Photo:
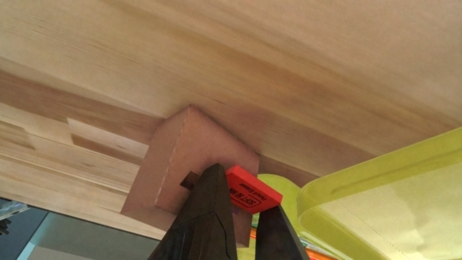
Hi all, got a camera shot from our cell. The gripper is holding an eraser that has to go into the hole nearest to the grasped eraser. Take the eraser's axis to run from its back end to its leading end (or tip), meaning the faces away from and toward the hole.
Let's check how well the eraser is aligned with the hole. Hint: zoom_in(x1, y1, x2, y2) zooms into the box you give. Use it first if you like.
zoom_in(110, 80, 290, 260)
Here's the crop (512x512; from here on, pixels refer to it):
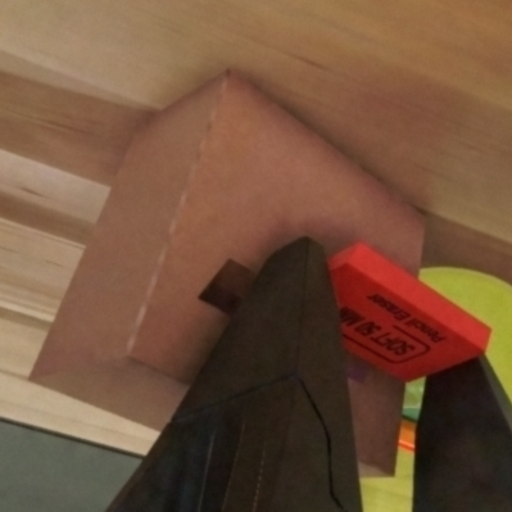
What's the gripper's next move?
Swing the eraser's back end 10° toward the bottom of the picture and 6° nearer to the camera, pivoting on its leading end. Shift the eraser 4.0 mm toward the top of the picture and 10.6 mm nearer to the camera. Then push it straight in.
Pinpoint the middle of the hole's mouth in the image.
[299, 324]
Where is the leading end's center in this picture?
[348, 334]
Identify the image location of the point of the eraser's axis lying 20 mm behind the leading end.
[426, 299]
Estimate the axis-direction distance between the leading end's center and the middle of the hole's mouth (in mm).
2.4 mm
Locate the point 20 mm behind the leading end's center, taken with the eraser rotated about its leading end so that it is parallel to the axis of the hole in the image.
[426, 319]
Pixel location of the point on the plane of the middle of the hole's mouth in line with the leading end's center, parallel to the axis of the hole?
[340, 336]
